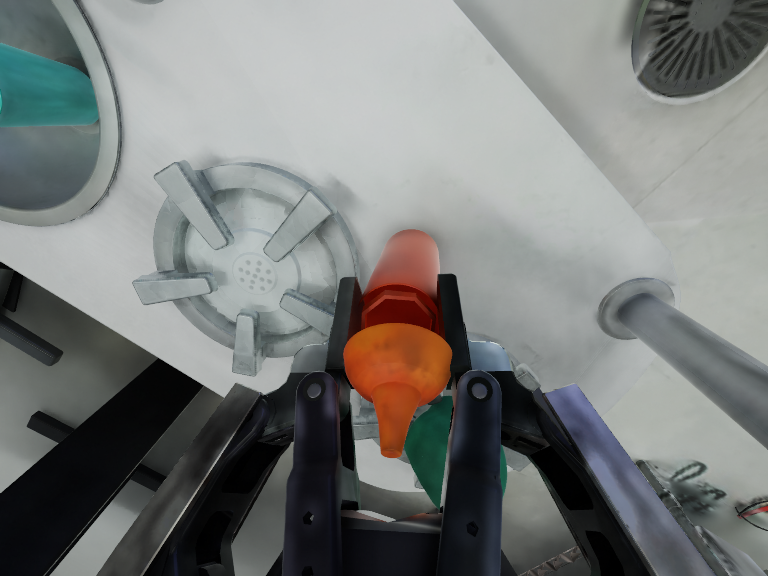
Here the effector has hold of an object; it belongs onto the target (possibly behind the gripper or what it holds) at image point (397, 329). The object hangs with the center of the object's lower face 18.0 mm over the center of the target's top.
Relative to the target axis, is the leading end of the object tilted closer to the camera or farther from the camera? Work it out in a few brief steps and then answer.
If it were straight, the object would be seen about 37° from end-on
It's seen about 53° from end-on
Its back end leans 53 - 37 = 16° farther from the camera, so its leading end points closer to the camera
So: Closer
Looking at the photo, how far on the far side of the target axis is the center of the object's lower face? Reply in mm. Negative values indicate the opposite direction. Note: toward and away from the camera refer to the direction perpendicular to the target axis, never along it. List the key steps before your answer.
Leading end at (397, 359), target at (397, 329)
Gap along the axis ≈ 18.0 mm
Pushed straight on, it lands at (399, 329)
Its miss has a component of 0.5 px farther from the camera
Scale that way ≈ 2.27 px/mm
Offset = 0.5 / 2.27 = 0.2 mm
So: 0.2
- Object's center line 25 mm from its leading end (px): (396, 437)
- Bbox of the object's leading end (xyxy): [343, 321, 453, 389]
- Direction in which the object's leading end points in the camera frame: [0.05, -0.64, 0.77]
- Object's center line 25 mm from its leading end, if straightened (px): (395, 421)
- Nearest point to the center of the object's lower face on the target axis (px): (396, 358)
